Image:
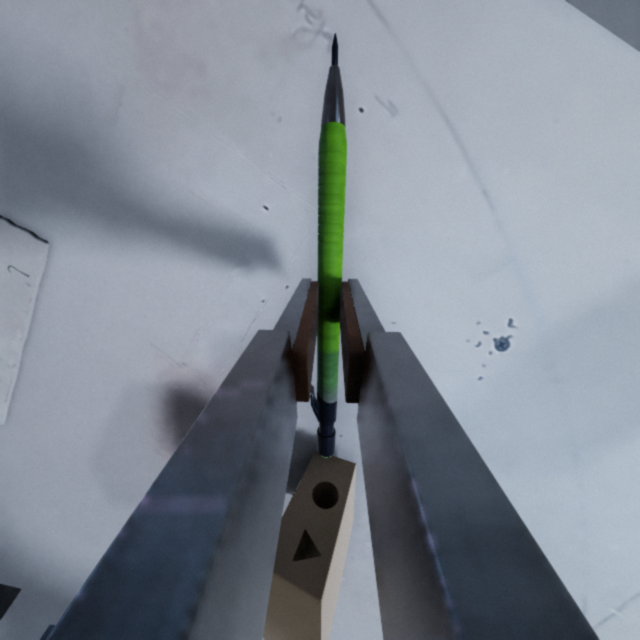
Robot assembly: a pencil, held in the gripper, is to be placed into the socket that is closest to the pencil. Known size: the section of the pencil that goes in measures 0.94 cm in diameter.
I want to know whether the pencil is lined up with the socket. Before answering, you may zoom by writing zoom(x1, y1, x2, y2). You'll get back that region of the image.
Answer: zoom(210, 350, 400, 540)
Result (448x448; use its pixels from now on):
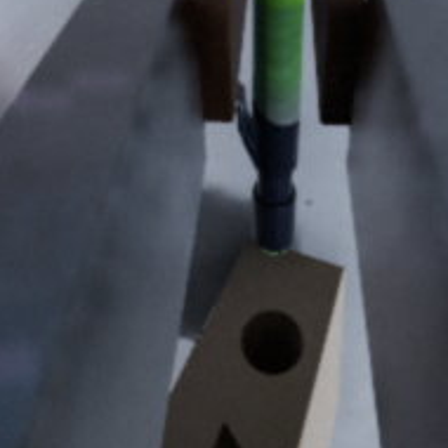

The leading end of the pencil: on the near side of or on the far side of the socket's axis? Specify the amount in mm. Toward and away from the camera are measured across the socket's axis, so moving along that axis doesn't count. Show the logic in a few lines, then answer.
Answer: Leading end at (273, 235), socket at (272, 340)
Gap along the axis ≈ 20.9 mm
Pushed straight in, it lands at (272, 314)
Its miss has a component of 25.6 px to the far side
Scale that way ≈ 4.52 px/mm
Offset = 25.6 / 4.52 = 5.7 mm
=> Far side, 5.7 mm

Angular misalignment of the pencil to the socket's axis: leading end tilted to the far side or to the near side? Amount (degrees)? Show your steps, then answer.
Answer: If it were straight, the pencil would be seen about 47° from end-on
It's seen about 41° from end-on
Its tail end leans 47 - 41 = 6° to the near side, so its leading end points to the far side
=> Far side, 6°

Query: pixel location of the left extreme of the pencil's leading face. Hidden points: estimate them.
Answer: (252, 235)

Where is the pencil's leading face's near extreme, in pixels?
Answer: (273, 255)

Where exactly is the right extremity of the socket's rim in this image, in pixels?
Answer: (303, 342)

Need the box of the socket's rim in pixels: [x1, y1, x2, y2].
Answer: [241, 310, 303, 374]

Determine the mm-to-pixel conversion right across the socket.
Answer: 4.6

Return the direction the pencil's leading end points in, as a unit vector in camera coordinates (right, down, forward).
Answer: [-0.01, 0.96, 0.29]

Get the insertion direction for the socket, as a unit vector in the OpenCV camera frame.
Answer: [-0.01, 0.98, 0.19]

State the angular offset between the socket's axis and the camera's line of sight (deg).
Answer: 39°

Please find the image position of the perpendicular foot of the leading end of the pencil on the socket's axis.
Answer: (273, 258)
